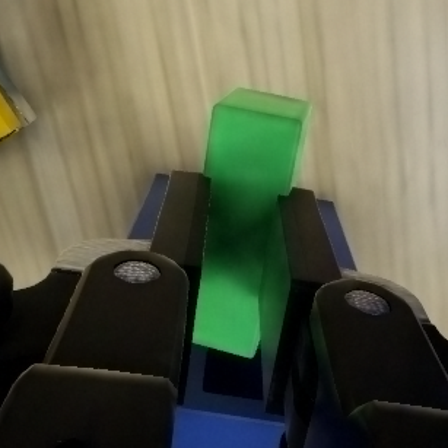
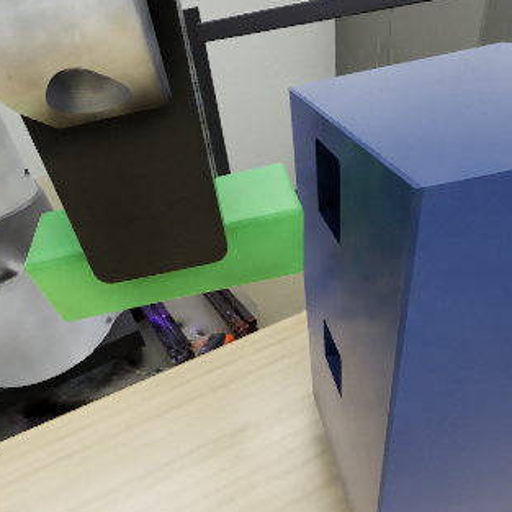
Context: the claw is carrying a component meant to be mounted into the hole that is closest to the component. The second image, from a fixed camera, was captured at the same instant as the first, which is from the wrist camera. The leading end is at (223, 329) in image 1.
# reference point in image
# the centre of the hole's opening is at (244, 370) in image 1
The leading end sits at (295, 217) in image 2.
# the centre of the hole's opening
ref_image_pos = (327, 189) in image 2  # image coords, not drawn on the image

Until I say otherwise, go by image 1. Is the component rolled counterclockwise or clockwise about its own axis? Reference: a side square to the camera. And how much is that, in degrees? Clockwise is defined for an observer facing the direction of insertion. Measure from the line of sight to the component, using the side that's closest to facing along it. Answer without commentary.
9.1° clockwise
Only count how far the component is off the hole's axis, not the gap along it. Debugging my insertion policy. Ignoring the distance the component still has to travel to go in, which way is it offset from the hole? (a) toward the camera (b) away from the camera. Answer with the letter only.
b
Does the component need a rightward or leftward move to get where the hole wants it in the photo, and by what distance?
Rightward, 5.9 mm
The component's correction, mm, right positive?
5.9 mm
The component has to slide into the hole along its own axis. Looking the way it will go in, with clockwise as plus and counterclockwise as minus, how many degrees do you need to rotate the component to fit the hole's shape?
-12.6°
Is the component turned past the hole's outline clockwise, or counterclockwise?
clockwise
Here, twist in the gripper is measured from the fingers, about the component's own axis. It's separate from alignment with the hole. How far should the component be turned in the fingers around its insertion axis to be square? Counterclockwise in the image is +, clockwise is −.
14.1°
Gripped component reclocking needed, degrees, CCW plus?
+14.1°
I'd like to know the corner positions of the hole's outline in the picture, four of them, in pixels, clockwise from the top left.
(207, 340), (282, 352), (286, 404), (201, 391)
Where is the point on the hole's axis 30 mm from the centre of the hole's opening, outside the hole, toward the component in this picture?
(270, 244)
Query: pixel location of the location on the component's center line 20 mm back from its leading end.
(239, 244)
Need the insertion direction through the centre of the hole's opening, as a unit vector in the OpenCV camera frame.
[-0.16, 0.93, 0.34]
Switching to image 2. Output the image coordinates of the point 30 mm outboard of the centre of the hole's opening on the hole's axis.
(181, 218)
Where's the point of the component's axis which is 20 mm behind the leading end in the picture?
(193, 238)
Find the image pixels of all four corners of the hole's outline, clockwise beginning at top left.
(314, 135), (339, 161), (340, 246), (318, 210)
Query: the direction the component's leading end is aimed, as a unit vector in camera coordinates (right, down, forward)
[0.98, -0.19, -0.03]
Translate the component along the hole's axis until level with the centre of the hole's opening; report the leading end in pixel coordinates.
(336, 209)
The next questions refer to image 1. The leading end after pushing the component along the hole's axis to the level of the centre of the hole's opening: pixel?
(218, 361)
